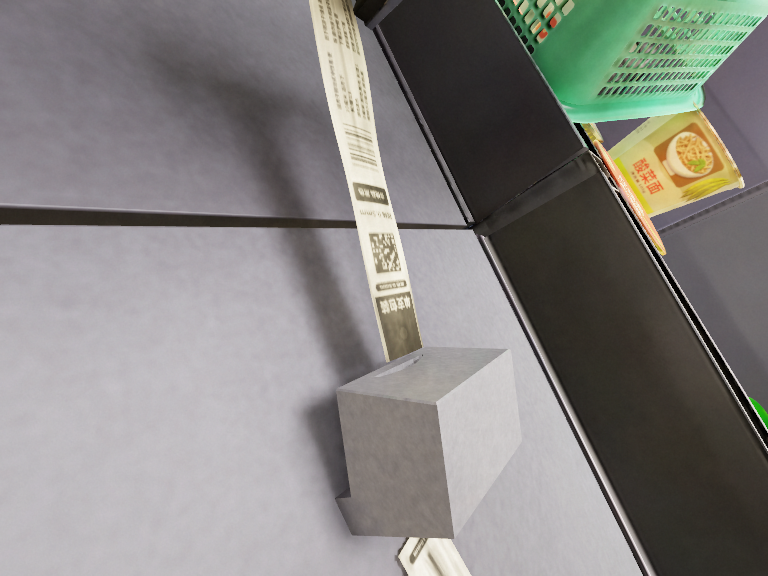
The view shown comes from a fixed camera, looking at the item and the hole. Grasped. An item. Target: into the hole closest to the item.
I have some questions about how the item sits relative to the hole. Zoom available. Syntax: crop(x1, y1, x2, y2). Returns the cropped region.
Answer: crop(230, 140, 550, 460)
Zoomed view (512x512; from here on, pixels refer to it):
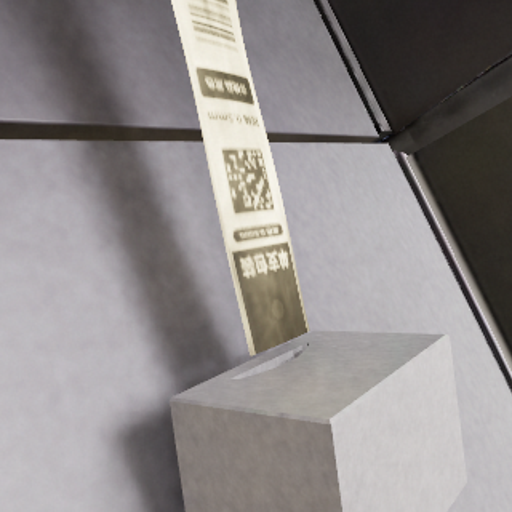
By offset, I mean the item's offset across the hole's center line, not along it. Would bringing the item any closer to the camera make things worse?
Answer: No
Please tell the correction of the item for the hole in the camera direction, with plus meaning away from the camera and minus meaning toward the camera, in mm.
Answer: -4.0 mm
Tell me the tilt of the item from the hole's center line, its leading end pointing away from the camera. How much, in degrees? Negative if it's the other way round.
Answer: -5
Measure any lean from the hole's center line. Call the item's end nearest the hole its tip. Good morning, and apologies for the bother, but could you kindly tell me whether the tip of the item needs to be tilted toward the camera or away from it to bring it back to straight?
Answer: Away
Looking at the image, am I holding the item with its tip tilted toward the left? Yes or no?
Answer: No
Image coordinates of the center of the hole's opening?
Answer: x=281, y=360
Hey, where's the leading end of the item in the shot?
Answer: x=284, y=342
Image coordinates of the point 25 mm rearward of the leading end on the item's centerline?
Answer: x=263, y=245
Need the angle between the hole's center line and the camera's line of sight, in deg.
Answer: 75°
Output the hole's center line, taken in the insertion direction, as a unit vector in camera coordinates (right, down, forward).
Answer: [0.13, 0.99, 0.04]
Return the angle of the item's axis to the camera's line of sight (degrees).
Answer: 81°
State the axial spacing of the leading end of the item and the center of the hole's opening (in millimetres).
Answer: 3.3 mm
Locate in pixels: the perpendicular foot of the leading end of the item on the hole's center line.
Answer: x=279, y=346
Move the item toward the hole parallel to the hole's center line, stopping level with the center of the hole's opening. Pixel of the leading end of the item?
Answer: x=285, y=355
